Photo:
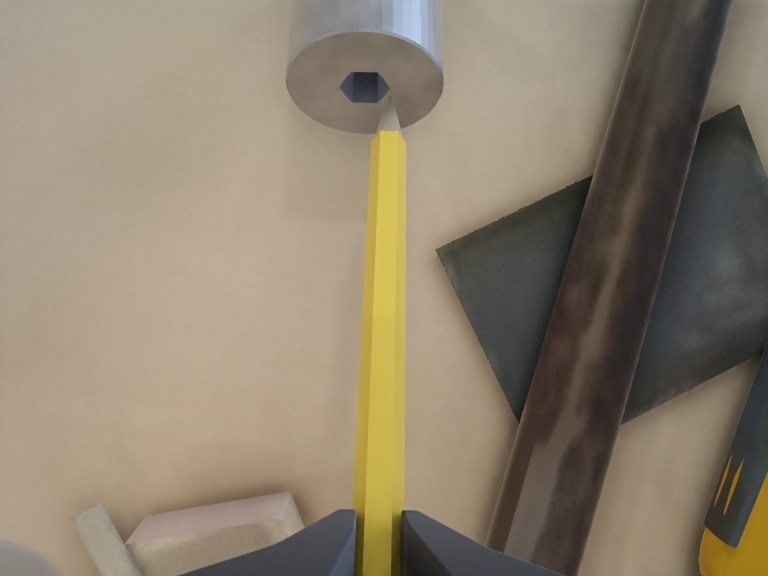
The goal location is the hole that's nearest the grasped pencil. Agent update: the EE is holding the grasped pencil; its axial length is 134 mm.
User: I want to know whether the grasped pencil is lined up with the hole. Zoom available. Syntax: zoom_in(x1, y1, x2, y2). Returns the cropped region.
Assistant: zoom_in(250, 20, 460, 230)
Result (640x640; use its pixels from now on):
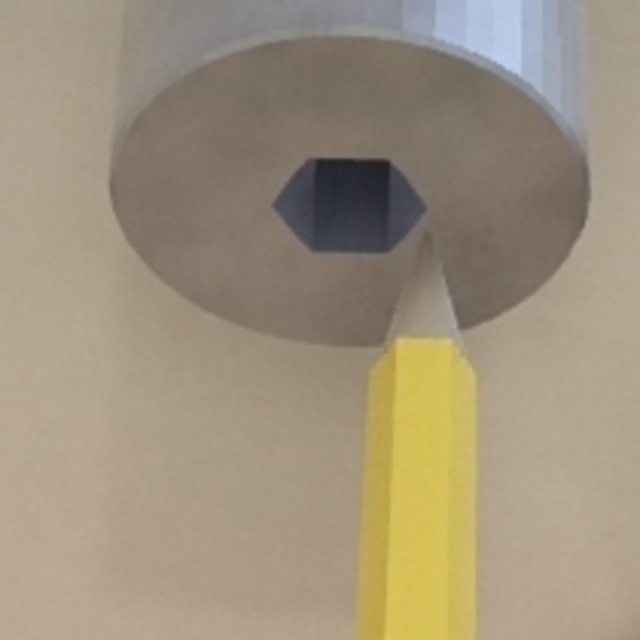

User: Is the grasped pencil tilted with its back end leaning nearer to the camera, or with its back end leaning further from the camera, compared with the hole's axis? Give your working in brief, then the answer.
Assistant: Leading end at [426, 236]
30 mm back along its center line: [419, 508]
If it were straight, that would be at [422, 574]
The difference has a component of 54.2 px nearer to the camera
At about 7.26 px/mm, that's 54.2 / 7.26 = 7.5 mm
Its back end leans asin(7.5 / 30) = 14° that way, so its leading end points further from the camera
Answer: nearer

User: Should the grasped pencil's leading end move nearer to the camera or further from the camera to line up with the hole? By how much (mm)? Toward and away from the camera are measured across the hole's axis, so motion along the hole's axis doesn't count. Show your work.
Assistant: Leading end at [426, 236], hole at [349, 207]
Gap along the axis ≈ 2.8 mm
Pushed straight in, it lands at [427, 206]
Its miss has a component of 2.9 px nearer to the camera
Scale that way ≈ 8.4 px/mm
Offset = 2.9 / 8.4 = 0.3 mm
Answer: 0.3 mm further

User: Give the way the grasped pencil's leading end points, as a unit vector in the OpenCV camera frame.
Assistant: [0.02, -0.79, 0.61]

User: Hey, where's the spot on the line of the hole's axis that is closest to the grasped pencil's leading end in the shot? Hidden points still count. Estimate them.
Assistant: [348, 236]
